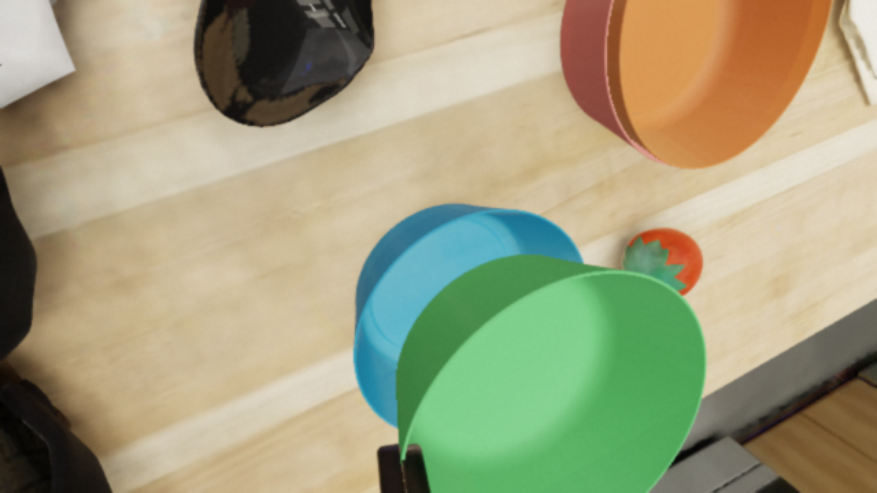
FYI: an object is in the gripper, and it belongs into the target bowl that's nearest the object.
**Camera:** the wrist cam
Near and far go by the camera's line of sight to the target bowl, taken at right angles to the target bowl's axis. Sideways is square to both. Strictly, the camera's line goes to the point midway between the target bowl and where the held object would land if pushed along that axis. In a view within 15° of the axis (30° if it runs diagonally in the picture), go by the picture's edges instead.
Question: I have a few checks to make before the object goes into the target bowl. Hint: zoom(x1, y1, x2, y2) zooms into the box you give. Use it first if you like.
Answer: zoom(250, 33, 710, 493)
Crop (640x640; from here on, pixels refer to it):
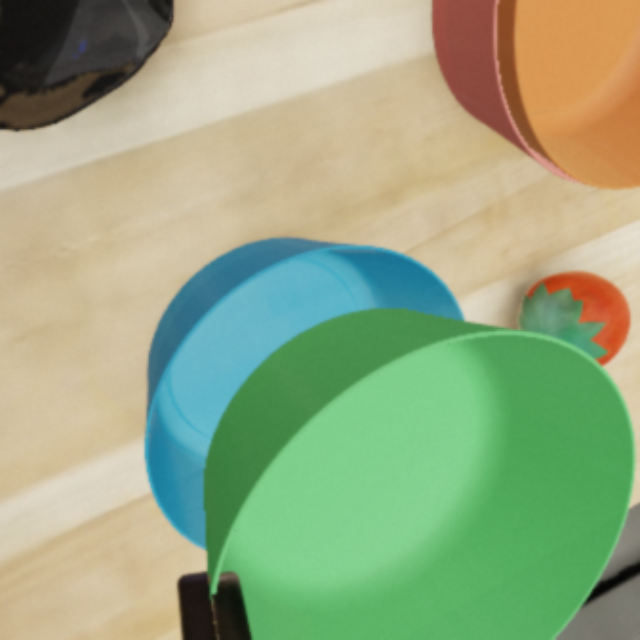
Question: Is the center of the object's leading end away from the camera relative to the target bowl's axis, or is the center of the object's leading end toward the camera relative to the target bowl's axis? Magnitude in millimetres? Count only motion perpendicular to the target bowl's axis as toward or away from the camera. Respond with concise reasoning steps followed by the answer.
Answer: Leading end at (352, 453), target bowl at (322, 416)
Gap along the axis ≈ 19.8 mm
Pushed straight in, it lands at (323, 418)
Its miss has a component of 2.2 px away from the camera
Scale that way ≈ 2.23 px/mm
Offset = 2.2 / 2.23 = 1.0 mm
Answer: 1.0 mm away
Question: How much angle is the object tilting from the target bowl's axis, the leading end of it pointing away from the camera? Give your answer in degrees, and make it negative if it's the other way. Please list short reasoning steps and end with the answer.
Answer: If it were straight, the object would be seen about 47° from end-on
It's seen about 44° from end-on
Its back end leans 47 - 44 = 3° toward the camera, so its leading end points away from the camera
Answer: +3
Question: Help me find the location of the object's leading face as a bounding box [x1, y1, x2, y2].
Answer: [202, 306, 482, 581]
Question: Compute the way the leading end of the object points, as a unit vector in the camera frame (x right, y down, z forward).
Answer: [-0.35, -0.33, 0.88]
